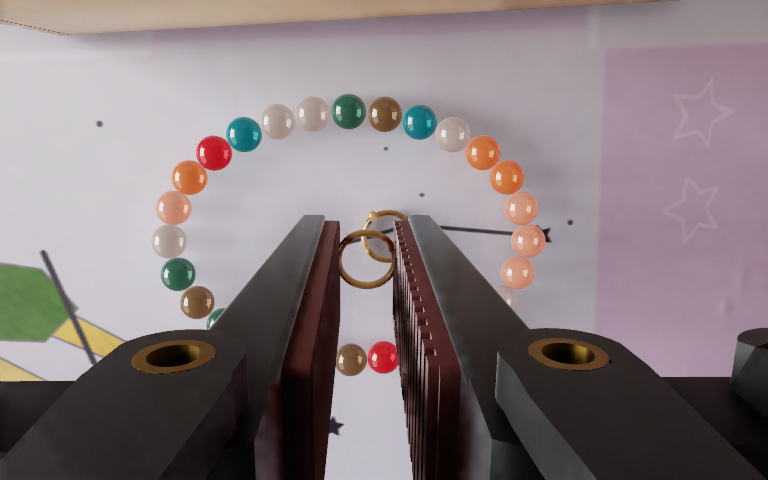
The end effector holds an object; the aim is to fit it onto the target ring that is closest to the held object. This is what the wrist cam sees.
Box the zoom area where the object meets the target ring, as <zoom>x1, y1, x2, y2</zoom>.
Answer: <zoom>240, 170, 430, 360</zoom>
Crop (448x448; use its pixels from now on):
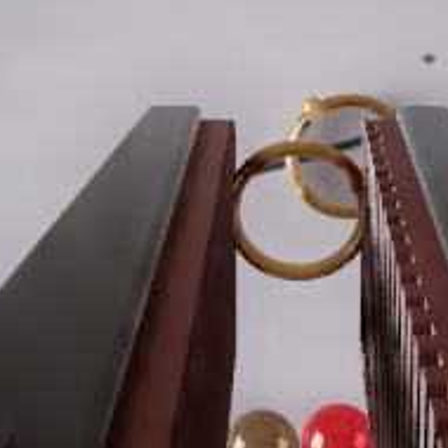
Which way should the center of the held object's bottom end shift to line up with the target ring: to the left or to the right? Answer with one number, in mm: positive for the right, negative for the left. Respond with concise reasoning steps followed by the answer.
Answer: Leading end at (302, 204), target ring at (346, 155)
Gap along the axis ≈ 18.1 mm
Pushed straight on, it lands at (302, 160)
Its miss has a component of 44.2 px to the left
Scale that way ≈ 10.21 px/mm
Offset = 44.2 / 10.21 = 4.3 mm
Answer: 4.3
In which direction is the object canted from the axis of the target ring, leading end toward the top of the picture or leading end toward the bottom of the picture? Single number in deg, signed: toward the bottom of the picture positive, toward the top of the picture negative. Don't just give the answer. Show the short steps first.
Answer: Leading end at (302, 204)
10 mm back along its center line: (304, 249)
If it were straight, that would be at (303, 234)
The difference has a component of 15.0 px toward the bottom of the picture
At about 12.2 px/mm, that's 15.0 / 12.2 = 1.2 mm
Its tail end leans asin(1.2 / 10) = 7° that way, so its leading end points toward the top of the picture
Answer: -7
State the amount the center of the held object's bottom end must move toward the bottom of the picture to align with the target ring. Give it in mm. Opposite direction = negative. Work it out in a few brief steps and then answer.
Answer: Leading end at (302, 204), target ring at (346, 155)
Gap along the axis ≈ 18.1 mm
Pushed straight on, it lands at (302, 160)
Its miss has a component of 4.4 px toward the bottom of the picture
Scale that way ≈ 9.98 px/mm
Offset = 4.4 / 9.98 = 0.4 mm
Answer: -0.4
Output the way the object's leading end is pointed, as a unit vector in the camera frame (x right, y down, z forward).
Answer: [-0.03, -0.33, 0.94]
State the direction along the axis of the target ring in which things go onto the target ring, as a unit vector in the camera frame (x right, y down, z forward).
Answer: [-0.03, -0.21, 0.98]
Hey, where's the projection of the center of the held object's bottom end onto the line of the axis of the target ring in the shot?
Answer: (353, 199)
